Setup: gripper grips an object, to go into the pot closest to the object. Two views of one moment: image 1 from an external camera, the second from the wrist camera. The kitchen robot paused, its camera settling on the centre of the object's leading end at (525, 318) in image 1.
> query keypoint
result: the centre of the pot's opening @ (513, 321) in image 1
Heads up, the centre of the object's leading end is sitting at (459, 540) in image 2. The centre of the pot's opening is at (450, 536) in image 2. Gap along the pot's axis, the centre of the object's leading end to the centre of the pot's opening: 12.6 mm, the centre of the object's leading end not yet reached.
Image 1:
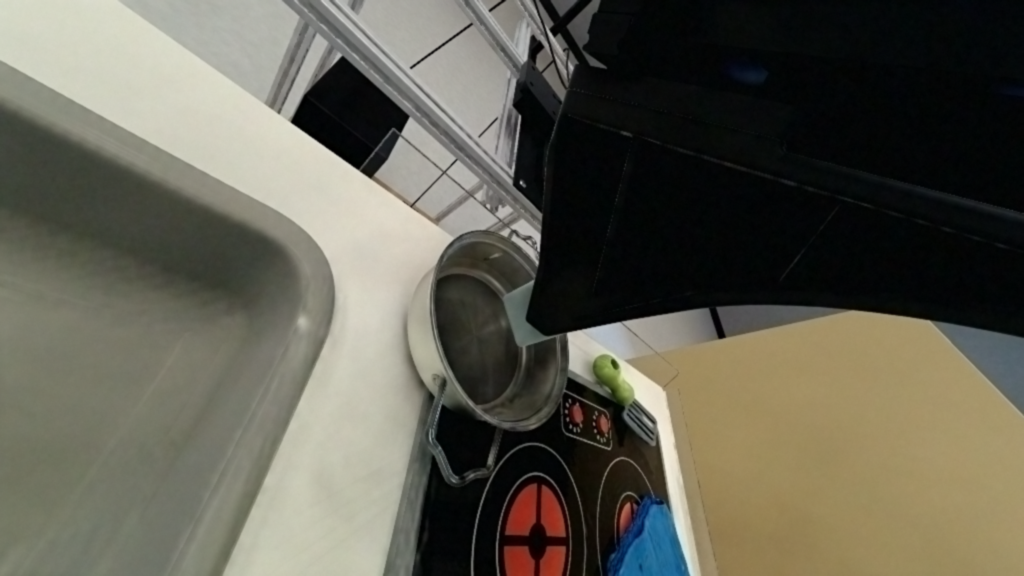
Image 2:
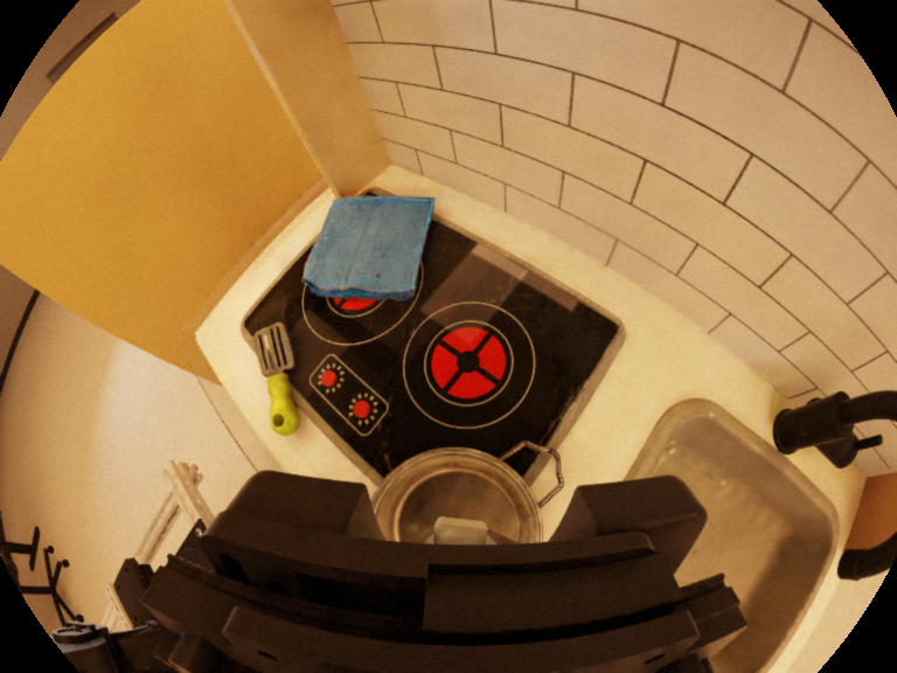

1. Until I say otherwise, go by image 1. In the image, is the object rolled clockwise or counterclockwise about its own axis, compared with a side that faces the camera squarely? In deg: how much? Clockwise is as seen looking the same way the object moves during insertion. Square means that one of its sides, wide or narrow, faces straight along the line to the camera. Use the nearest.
6° clockwise
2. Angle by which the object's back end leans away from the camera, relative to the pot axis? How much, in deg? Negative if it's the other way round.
-7
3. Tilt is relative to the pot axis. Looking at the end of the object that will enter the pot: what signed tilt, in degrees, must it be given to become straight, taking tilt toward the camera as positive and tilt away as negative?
7°
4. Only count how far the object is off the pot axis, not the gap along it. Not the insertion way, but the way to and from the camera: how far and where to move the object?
6.6 mm farther from the camera
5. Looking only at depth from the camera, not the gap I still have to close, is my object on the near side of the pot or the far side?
It's on the near side.
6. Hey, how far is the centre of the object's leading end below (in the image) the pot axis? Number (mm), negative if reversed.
0.4
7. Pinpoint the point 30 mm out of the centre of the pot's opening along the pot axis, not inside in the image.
(562, 303)
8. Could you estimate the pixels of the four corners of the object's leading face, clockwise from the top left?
(499, 296), (533, 291), (549, 338), (516, 349)
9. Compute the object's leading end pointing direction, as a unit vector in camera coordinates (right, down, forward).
[-0.65, 0.35, 0.67]
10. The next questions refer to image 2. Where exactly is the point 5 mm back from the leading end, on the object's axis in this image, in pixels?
(459, 543)
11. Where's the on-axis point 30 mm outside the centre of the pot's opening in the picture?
(440, 548)
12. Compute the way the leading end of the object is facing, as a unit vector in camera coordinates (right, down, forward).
[0.04, 0.36, 0.93]
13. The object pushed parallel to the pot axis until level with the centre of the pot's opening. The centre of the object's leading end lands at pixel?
(462, 536)
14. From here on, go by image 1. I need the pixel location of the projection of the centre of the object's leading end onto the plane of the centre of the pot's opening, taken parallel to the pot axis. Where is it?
(506, 325)
